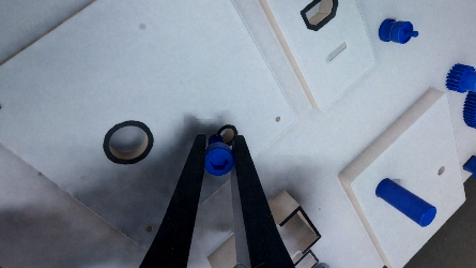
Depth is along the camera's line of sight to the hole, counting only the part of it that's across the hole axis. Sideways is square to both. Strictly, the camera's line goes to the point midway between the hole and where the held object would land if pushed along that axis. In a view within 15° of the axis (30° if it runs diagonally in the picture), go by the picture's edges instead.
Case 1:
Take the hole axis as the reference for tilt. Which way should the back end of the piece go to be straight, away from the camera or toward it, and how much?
Away from the camera, 20 degrees.
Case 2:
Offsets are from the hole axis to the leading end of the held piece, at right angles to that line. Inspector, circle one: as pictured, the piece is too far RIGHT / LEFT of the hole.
Left
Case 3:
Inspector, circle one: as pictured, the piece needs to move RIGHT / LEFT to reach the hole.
Right
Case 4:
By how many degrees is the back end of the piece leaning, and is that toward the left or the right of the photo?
9°, toward the left.
